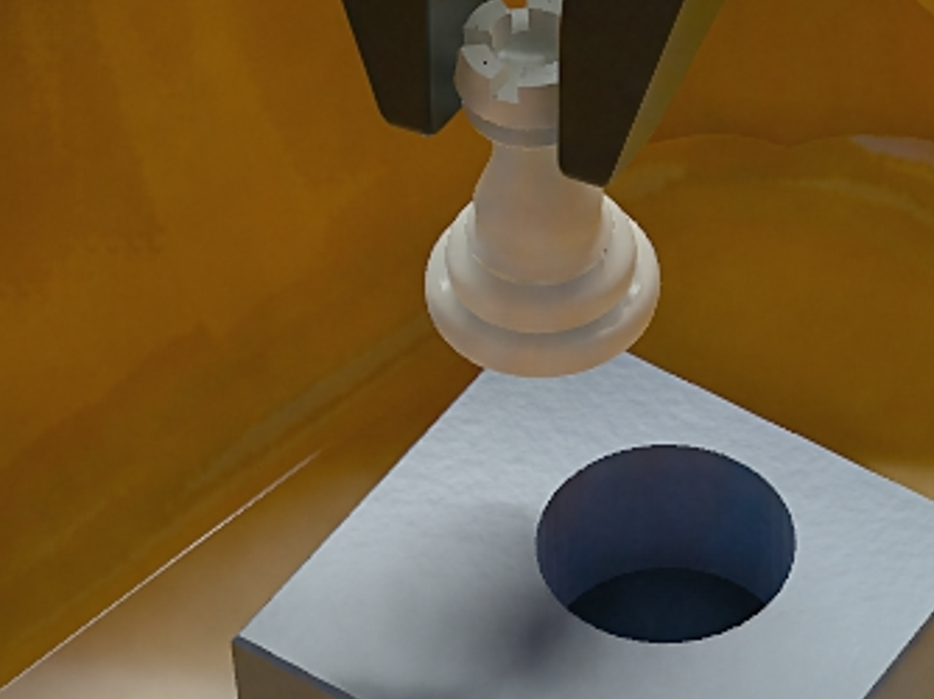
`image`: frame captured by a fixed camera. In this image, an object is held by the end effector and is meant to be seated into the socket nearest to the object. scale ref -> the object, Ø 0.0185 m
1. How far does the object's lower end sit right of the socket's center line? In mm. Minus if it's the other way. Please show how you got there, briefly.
Lower end at (543, 298), socket at (665, 542)
Gap along the axis ≈ 18.8 mm
Pushed straight in, it lands at (549, 454)
Its miss has a component of 113.4 px left
Scale that way ≈ 12.25 px/mm
Offset = 113.4 / 12.25 = 9.3 mm
Answer: -9.3
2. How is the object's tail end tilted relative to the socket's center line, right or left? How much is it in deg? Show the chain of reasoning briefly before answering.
Lower end at (543, 298)
20 mm back along its center line: (533, 117)
If it were straight, that would be at (535, 117)
The difference has a component of 1.9 px left
At about 13.19 px/mm, that's 1.9 / 13.19 = 0.1 mm
Its tail end leans asin(0.1 / 20) = 0° that way
Answer: 0°
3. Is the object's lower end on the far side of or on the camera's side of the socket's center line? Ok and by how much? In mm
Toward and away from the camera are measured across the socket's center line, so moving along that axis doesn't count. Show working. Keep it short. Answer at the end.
Lower end at (543, 298), socket at (665, 542)
Gap along the axis ≈ 18.8 mm
Pushed straight in, it lands at (549, 454)
Its miss has a component of 90.3 px away from the camera
Scale that way ≈ 9.27 px/mm
Offset = 90.3 / 9.27 = 9.7 mm
Answer: Far side, 9.7 mm
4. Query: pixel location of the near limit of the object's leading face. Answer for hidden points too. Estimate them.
(544, 384)
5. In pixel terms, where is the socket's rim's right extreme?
(796, 538)
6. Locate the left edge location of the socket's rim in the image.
(535, 545)
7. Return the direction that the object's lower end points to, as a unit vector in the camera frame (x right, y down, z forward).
[0.02, 0.66, 0.75]
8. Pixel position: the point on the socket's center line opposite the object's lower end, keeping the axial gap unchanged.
(663, 386)
